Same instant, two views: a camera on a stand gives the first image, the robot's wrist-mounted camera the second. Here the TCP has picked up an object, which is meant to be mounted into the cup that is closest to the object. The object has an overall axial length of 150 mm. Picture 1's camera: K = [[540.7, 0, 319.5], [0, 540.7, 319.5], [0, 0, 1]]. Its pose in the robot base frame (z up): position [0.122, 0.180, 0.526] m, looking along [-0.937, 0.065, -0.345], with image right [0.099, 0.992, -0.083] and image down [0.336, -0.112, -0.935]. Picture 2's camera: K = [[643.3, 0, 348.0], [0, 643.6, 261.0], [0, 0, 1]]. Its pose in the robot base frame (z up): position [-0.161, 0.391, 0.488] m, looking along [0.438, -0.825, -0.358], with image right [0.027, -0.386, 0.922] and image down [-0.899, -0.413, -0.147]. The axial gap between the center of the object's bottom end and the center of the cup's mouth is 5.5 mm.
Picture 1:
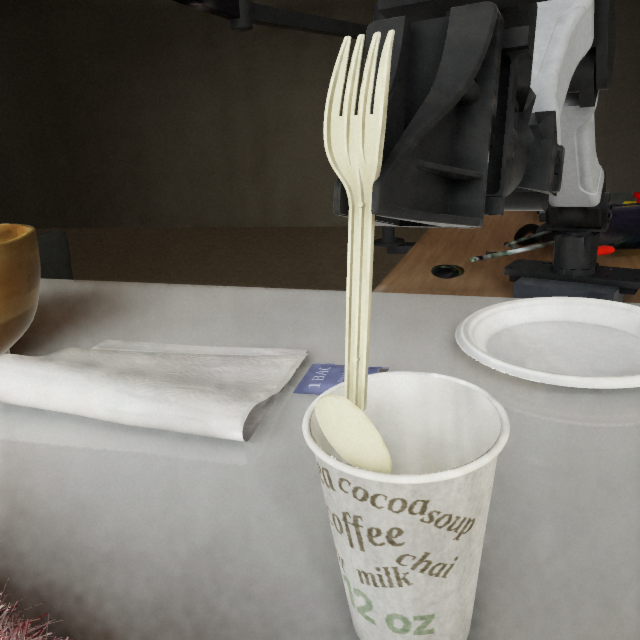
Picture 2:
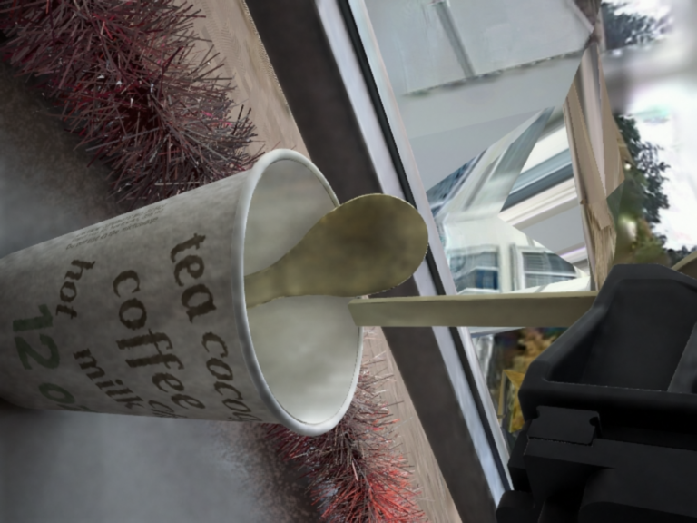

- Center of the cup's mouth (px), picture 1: (404, 415)
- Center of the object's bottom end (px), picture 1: (354, 409)
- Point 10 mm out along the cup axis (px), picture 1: (404, 394)
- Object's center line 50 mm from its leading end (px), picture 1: (358, 294)
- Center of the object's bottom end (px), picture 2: (353, 312)
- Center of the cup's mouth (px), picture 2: (311, 288)
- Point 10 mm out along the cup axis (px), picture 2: (340, 283)
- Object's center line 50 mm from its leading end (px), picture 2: (498, 309)
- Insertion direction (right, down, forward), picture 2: [-0.92, 0.15, 0.36]
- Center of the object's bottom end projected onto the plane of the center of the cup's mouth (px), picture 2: (338, 314)
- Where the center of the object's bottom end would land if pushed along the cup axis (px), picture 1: (355, 420)
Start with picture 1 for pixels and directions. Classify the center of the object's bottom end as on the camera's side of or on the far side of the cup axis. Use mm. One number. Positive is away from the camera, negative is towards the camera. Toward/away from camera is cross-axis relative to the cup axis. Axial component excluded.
-3
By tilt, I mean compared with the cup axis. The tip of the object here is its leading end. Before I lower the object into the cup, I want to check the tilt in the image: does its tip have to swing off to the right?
Yes
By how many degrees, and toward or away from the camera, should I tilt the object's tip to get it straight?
9 degrees, away from the camera.
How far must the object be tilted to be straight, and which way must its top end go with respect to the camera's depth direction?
9 degrees, top end toward the camera
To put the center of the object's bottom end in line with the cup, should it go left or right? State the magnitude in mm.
Right, 21 mm
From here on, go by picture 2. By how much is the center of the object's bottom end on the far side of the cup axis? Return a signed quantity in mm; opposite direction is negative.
+19
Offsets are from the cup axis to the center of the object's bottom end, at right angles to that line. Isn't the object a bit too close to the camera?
No
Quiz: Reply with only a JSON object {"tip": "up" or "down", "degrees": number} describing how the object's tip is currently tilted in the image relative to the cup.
{"tip": "up", "degrees": 5}
